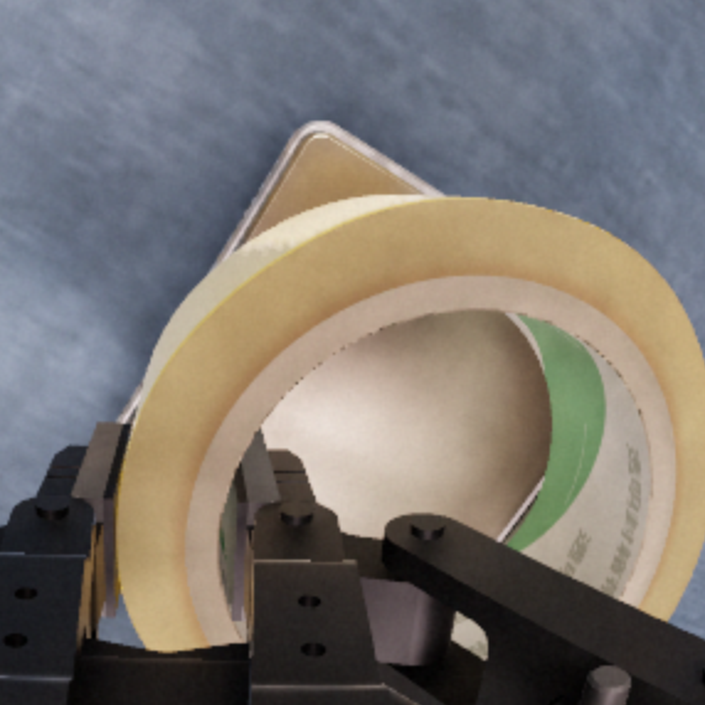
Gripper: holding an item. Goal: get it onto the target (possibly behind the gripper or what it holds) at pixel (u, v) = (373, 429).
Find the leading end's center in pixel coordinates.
(387, 445)
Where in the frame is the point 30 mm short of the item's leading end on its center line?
(423, 495)
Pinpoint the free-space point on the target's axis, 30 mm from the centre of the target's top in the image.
(413, 492)
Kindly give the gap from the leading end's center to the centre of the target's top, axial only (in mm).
9.3 mm
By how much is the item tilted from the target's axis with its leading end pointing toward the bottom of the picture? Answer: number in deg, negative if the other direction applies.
+8
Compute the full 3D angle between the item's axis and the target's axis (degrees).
8°
